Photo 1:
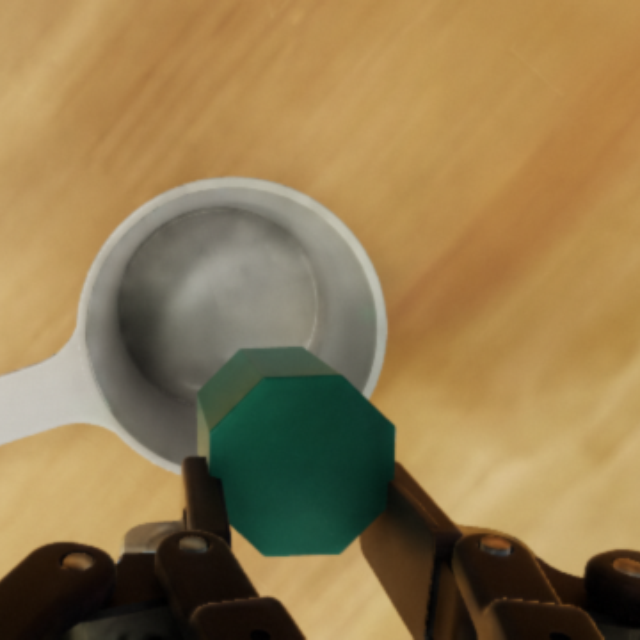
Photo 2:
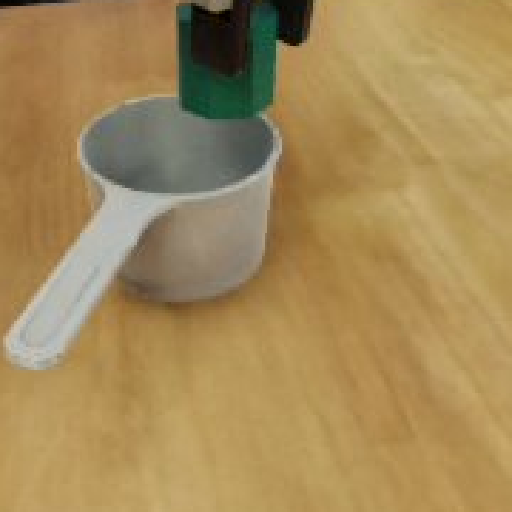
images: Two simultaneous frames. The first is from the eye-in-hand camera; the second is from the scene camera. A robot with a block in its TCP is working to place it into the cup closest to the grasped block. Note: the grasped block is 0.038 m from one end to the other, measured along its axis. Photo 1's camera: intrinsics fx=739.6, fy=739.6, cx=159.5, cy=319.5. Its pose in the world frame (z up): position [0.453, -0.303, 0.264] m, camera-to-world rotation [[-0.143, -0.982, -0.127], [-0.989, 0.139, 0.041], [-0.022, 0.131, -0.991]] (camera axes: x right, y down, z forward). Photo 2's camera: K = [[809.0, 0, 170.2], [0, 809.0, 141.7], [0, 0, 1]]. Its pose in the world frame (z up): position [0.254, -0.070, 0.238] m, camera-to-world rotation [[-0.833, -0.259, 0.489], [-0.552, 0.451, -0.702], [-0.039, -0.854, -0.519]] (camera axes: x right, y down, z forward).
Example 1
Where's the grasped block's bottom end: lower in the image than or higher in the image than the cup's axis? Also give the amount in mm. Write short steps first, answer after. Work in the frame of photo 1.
Leading end at [271, 420], cup at [231, 334]
Gap along the axis ≈ 22.2 mm
Pushed straight in, it lands at [261, 399]
Its miss has a component of 64.8 px down in the image
Scale that way ≈ 3.51 px/mm
Offset = 64.8 / 3.51 = 18.5 mm
=> 18.5 mm lower
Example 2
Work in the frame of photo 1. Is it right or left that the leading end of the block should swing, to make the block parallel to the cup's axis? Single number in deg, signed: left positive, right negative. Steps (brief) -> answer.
Leading end at [271, 420]
30 mm back along its center line: [295, 455]
If it were straight, that would be at [289, 458]
The difference has a component of 5.7 px right
At about 4.74 px/mm, that's 5.7 / 4.74 = 1.2 mm
Its back end leans asin(1.2 / 30) = 2° that way, so its leading end points left
=> -2
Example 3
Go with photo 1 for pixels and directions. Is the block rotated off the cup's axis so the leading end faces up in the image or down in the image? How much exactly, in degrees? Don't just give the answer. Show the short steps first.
Leading end at [271, 420]
30 mm back along its center line: [295, 455]
If it were straight, that would be at [289, 458]
The difference has a component of 2.5 px up in the image
At about 4.57 px/mm, that's 2.5 / 4.57 = 0.5 mm
Its back end leans asin(0.5 / 30) = 1° that way, so its leading end points down in the image
=> 1° down
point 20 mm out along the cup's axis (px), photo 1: [236, 346]
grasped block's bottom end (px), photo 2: [224, 98]
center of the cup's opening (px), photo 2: [178, 139]
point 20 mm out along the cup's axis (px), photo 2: [176, 98]
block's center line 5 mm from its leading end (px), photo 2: [225, 87]
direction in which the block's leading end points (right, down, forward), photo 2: [0.03, 0.88, 0.48]
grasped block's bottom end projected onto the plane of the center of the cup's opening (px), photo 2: [225, 145]
